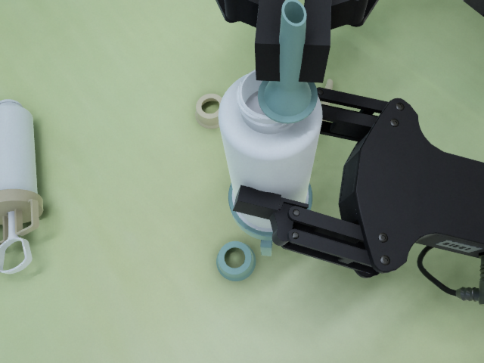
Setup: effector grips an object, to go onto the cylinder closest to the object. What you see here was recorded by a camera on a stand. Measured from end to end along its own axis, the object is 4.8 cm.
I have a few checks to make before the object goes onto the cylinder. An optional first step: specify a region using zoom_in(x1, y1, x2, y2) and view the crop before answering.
zoom_in(140, 0, 370, 230)
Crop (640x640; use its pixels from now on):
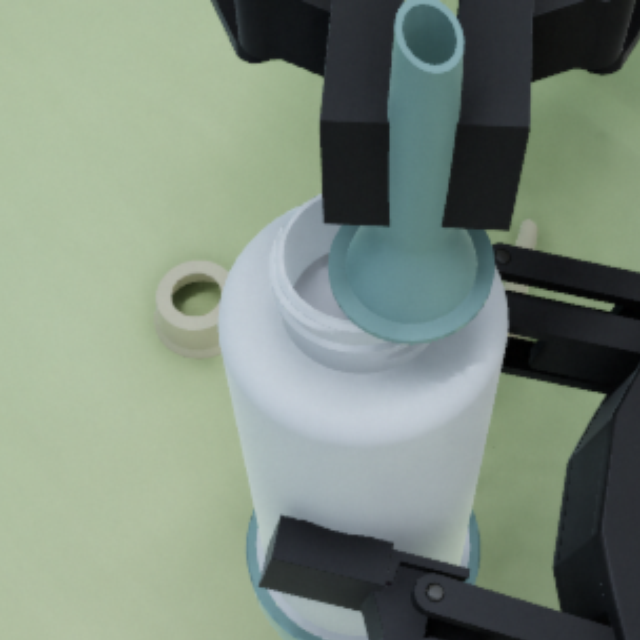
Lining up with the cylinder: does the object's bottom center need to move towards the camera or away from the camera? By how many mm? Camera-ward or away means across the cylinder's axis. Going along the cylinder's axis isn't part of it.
3.5 mm away
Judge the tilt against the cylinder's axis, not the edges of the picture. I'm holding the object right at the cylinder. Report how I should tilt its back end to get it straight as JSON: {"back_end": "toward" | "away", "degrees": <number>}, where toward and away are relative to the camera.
{"back_end": "away", "degrees": 5}
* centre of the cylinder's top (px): (361, 252)
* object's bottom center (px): (410, 268)
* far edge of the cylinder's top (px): (363, 179)
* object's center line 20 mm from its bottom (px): (417, 186)
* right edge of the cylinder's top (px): (451, 252)
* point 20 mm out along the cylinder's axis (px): (360, 156)
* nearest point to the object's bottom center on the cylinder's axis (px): (361, 245)
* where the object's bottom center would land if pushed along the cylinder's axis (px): (410, 275)
